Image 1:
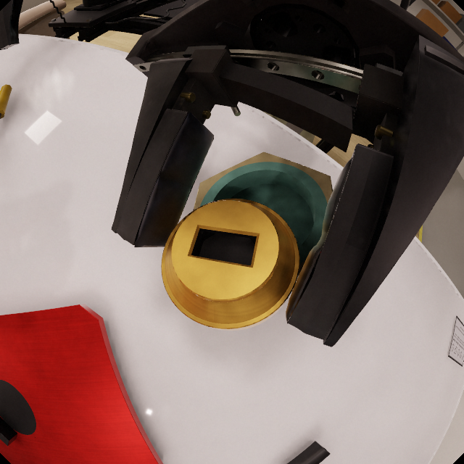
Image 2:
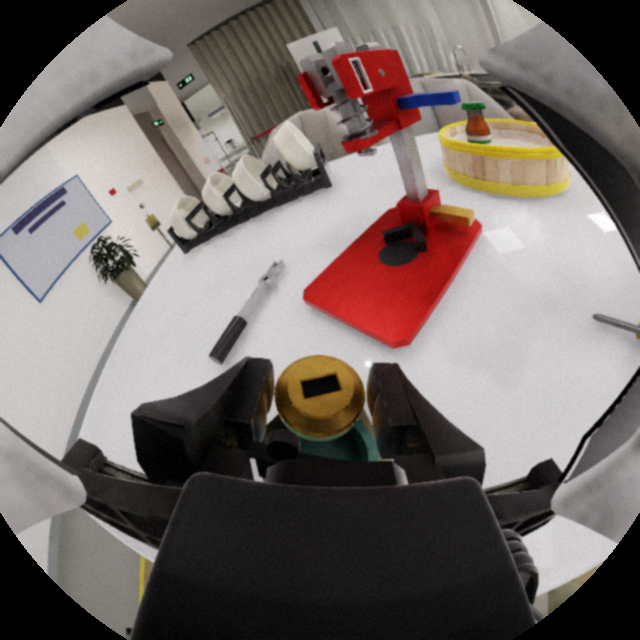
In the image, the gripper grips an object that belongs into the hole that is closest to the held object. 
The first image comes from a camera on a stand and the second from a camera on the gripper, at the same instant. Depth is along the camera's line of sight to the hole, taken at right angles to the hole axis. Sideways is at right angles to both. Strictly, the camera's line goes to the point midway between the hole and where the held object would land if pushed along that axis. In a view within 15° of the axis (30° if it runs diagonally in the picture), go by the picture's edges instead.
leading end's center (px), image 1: (231, 266)
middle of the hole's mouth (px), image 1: (260, 210)
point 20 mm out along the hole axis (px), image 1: (251, 178)
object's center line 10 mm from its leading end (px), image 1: (227, 254)
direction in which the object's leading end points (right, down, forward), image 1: [0.13, 0.48, 0.87]
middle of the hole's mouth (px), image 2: (323, 455)
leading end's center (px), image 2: (319, 400)
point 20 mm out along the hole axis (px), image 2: (331, 442)
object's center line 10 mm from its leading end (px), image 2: (320, 391)
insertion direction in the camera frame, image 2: [-0.15, 0.70, 0.70]
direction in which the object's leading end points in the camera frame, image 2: [-0.04, 0.65, 0.76]
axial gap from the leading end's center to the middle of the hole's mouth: 6.6 mm
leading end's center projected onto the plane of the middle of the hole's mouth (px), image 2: (317, 405)
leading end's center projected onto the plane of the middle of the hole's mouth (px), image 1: (236, 271)

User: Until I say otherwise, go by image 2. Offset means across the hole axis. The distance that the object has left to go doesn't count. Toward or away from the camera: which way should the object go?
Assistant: Toward the camera

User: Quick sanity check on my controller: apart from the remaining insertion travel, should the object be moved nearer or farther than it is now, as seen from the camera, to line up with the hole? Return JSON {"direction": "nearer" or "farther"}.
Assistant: {"direction": "nearer"}

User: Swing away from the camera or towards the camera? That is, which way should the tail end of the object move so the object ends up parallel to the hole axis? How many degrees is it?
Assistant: 6.1° away

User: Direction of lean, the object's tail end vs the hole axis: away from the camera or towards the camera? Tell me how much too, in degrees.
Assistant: 6.1° towards

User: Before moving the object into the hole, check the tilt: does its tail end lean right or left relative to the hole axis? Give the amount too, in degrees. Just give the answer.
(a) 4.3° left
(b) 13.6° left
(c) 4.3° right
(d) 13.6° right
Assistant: a

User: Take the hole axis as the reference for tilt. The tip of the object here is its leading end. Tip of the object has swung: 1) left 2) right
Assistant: 2
